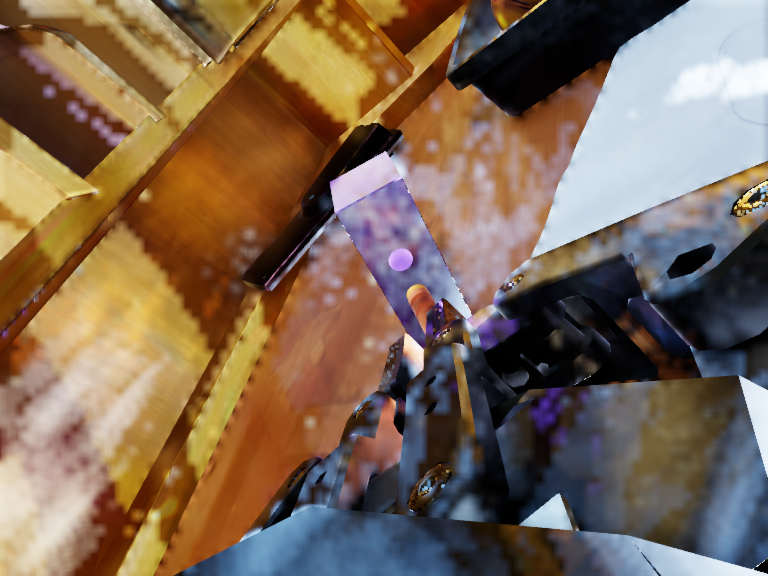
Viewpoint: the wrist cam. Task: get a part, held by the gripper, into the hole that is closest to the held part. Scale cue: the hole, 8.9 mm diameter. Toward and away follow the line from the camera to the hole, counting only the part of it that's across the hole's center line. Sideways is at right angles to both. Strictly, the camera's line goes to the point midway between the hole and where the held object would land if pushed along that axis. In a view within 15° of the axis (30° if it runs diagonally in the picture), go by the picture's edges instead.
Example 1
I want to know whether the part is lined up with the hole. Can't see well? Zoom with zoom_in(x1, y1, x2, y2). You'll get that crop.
zoom_in(340, 220, 450, 330)
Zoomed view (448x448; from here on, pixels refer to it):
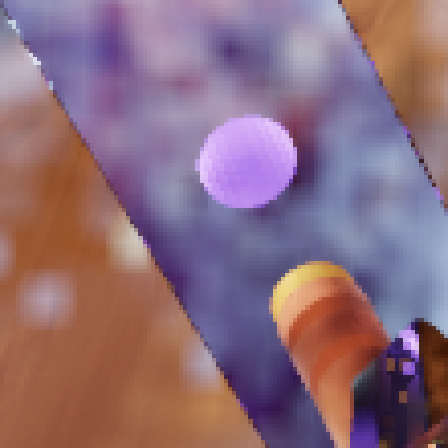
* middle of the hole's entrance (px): [247, 162]
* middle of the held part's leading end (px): [312, 297]
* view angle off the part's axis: 37.2°
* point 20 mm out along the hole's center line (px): [287, 261]
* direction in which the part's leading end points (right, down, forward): [-0.24, -0.52, 0.82]
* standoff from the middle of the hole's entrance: 13.6 mm
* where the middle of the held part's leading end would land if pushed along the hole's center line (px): [283, 229]
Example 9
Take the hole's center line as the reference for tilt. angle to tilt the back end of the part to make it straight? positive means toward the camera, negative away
+7.2°
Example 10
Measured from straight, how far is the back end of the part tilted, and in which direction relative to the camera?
7.2°, away from the camera
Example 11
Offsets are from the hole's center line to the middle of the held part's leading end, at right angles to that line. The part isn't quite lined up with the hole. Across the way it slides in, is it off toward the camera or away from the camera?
away
